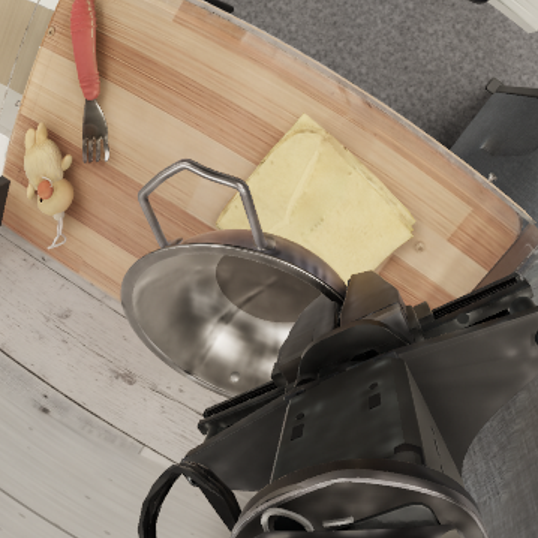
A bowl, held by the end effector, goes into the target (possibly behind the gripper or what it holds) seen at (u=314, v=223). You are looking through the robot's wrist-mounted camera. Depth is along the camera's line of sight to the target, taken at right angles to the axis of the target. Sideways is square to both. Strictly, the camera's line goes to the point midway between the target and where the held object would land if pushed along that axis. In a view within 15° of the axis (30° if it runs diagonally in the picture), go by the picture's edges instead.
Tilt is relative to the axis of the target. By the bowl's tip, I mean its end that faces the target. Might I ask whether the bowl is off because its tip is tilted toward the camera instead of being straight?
Yes
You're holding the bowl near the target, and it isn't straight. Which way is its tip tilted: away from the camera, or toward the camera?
toward
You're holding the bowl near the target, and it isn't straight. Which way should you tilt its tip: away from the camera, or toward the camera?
away
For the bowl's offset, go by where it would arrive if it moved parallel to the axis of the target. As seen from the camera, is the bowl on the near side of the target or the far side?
near
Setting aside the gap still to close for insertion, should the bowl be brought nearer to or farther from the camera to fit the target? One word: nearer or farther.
farther
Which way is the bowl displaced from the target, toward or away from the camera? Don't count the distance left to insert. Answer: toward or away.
toward
